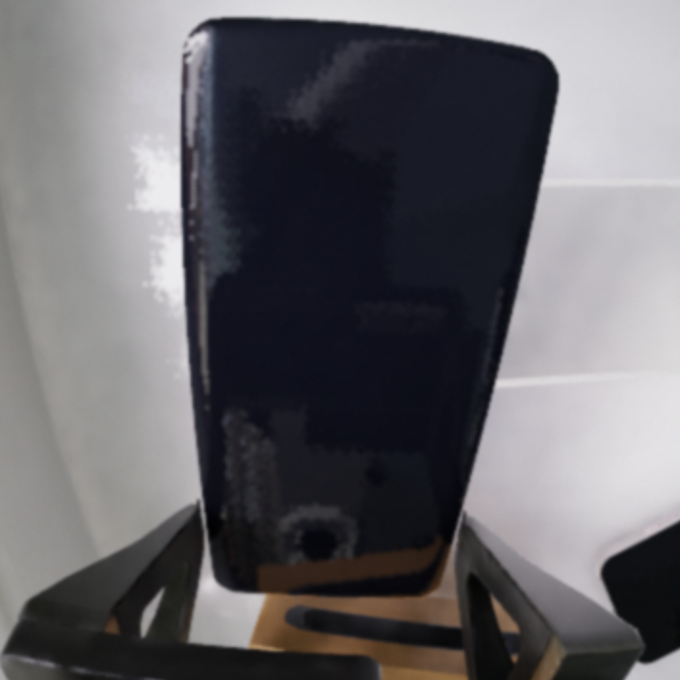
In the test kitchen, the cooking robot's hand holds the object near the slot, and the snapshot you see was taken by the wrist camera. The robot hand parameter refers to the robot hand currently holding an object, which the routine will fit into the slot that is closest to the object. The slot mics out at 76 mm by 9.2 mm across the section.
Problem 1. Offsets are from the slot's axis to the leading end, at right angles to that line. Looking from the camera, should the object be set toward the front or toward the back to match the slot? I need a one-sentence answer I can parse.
It should be set toward the front.
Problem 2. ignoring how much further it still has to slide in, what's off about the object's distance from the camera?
it's too far
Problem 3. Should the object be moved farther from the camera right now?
No
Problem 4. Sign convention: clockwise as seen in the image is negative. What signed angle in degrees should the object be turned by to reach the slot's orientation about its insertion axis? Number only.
-10
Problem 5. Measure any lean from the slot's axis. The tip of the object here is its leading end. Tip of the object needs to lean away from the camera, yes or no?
No
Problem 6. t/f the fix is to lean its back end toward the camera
false
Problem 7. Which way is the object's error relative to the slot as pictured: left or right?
Left
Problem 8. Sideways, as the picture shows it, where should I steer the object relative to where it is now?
Further right
